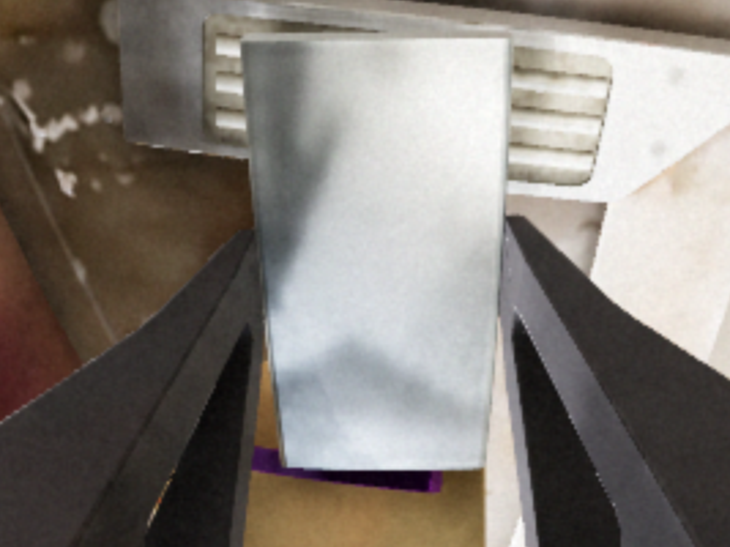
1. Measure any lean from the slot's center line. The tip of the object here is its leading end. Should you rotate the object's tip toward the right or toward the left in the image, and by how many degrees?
Toward the left, 4.0°
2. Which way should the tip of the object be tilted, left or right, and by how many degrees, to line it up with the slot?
Left, 4.0 degrees
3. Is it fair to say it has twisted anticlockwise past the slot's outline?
Yes
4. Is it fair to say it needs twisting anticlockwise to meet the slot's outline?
No
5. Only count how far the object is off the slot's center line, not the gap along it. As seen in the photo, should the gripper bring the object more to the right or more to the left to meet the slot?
It should bring it more to the left.
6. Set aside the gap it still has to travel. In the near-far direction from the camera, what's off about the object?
It's too near the camera.
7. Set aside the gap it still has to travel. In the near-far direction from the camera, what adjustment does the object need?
Move it farther from the camera.
